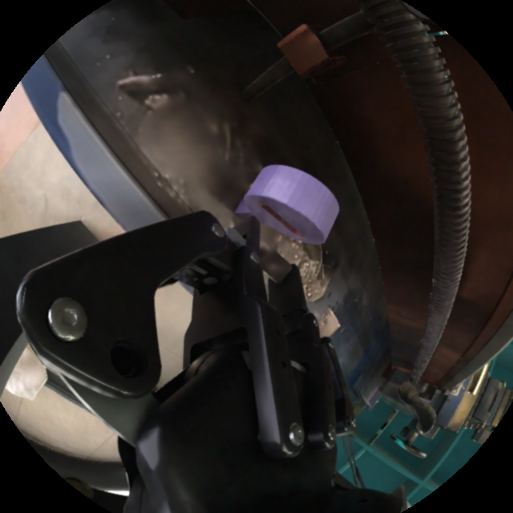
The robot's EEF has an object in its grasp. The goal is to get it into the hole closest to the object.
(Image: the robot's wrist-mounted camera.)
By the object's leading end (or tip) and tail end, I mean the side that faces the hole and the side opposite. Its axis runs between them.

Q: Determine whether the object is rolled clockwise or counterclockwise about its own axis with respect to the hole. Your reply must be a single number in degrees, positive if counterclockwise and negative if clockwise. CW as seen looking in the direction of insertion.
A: 28.3
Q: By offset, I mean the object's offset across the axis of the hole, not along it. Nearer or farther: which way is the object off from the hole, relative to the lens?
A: Nearer
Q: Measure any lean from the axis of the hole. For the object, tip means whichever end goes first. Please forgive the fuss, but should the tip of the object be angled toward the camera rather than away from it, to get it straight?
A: Yes
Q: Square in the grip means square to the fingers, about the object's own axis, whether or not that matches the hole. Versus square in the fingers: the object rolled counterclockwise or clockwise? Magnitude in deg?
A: counterclockwise, 24.6°
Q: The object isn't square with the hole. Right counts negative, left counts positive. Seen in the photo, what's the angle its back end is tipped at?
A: 11.1°
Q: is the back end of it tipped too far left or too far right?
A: left
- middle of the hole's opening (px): (283, 221)
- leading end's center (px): (269, 246)
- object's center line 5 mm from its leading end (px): (264, 252)
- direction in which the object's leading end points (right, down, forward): [0.64, -0.75, 0.14]
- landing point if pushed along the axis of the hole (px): (285, 218)
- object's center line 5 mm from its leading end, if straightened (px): (265, 253)
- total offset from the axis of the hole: 0.85 cm
